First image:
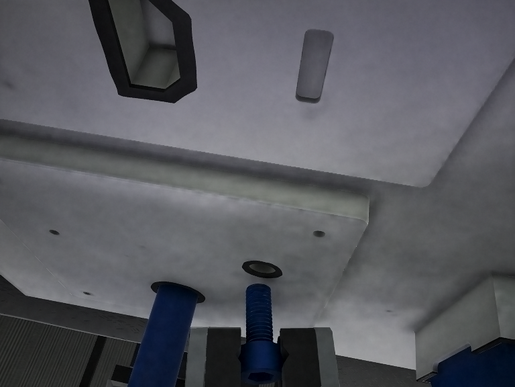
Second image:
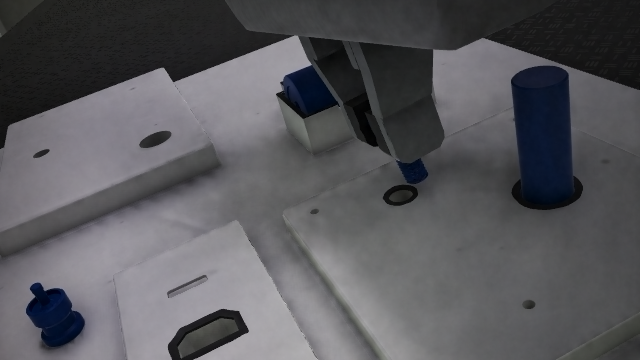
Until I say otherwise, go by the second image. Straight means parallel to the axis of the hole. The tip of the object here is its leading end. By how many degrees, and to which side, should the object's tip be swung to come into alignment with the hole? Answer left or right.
14 degrees, left
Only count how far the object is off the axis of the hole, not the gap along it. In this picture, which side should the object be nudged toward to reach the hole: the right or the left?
It should be nudged toward the left.
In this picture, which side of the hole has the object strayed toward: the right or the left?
It has strayed toward the right.
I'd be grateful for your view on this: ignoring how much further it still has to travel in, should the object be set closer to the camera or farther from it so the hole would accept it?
closer
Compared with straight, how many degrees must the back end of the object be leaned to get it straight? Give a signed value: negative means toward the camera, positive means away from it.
-6°
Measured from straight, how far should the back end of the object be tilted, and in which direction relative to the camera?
6°, toward the camera
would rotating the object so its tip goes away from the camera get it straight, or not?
yes
